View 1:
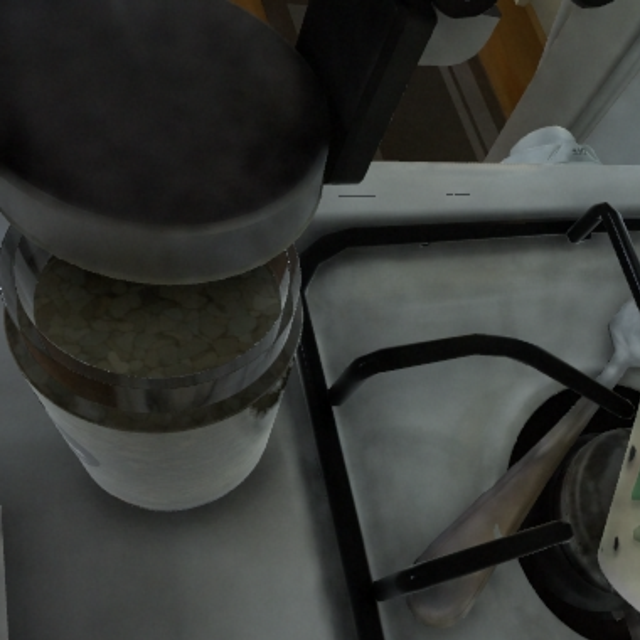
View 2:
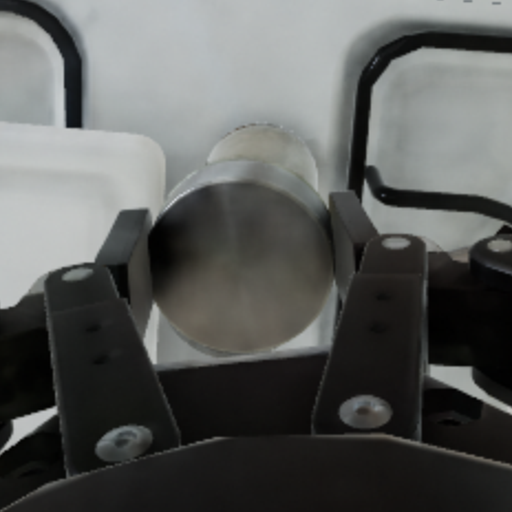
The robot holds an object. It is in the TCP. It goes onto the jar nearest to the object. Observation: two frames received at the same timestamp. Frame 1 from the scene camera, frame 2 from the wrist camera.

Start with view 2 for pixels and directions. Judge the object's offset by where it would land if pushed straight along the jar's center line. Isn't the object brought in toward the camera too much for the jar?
Yes
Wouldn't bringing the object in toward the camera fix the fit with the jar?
No
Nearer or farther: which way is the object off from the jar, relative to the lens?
Nearer
